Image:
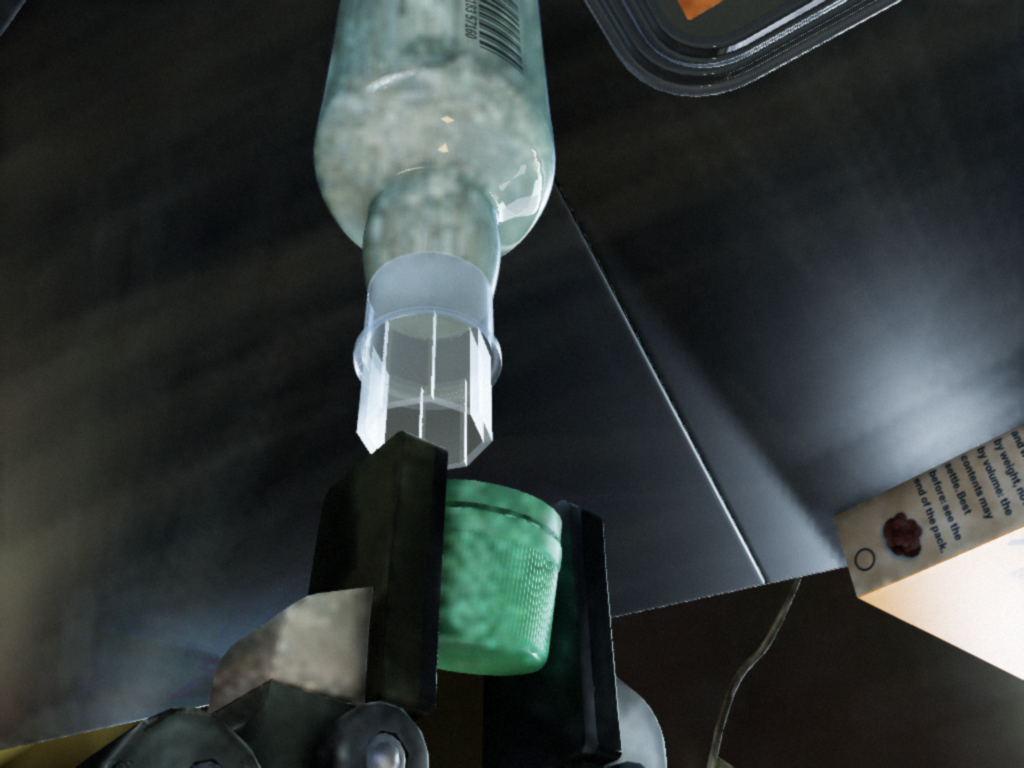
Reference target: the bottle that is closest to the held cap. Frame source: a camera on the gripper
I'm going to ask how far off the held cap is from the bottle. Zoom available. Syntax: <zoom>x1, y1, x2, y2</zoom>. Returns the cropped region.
<zoom>300, 230, 730, 660</zoom>
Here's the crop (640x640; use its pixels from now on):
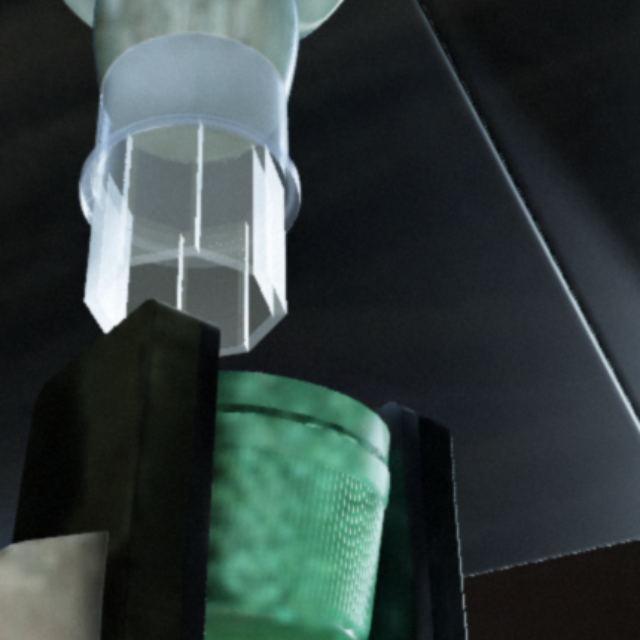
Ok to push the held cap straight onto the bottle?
Not yet. Swing the held cap's back end 9° to the right and 10° toward the viewer, pivoting on its leading end. Move the held cap 8 mm to the left and 3 mm toward the viewer. Then slide it straight on.
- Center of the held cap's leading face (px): [265, 420]
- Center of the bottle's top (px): [186, 307]
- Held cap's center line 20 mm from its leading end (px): [233, 623]
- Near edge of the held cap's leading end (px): [266, 372]
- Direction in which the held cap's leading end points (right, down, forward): [0.13, -0.86, 0.48]
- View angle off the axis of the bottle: 54°
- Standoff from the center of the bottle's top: 12 mm
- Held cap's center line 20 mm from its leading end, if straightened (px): [267, 613]
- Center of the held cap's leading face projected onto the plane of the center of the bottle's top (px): [264, 325]
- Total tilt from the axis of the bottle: 14°
